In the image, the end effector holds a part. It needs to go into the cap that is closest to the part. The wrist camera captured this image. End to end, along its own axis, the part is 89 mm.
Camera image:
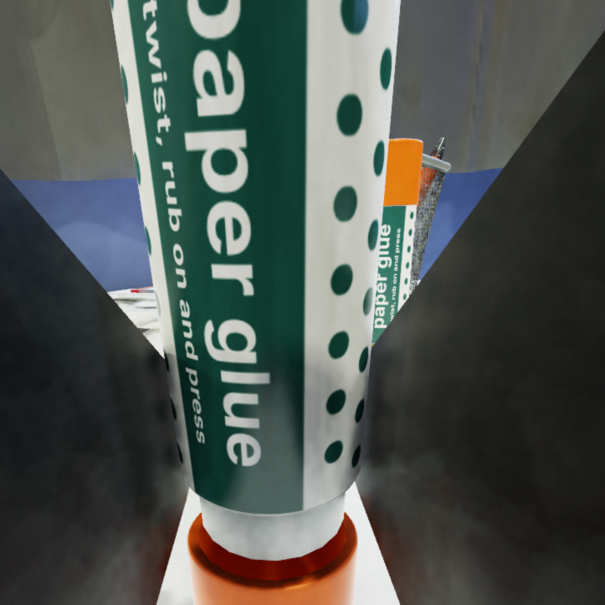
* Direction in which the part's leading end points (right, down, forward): [0.04, 0.86, 0.50]
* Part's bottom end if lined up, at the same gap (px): (271, 506)
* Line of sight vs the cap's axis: 54 degrees
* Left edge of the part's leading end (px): (201, 508)
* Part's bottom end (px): (272, 506)
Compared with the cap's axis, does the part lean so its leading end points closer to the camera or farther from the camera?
Farther
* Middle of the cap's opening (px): (271, 529)
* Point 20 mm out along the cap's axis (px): (269, 420)
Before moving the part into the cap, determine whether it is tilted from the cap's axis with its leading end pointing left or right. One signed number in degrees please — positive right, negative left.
0
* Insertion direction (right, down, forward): [0.03, 0.92, 0.39]
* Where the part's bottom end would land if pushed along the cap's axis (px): (272, 530)
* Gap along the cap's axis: 5 mm
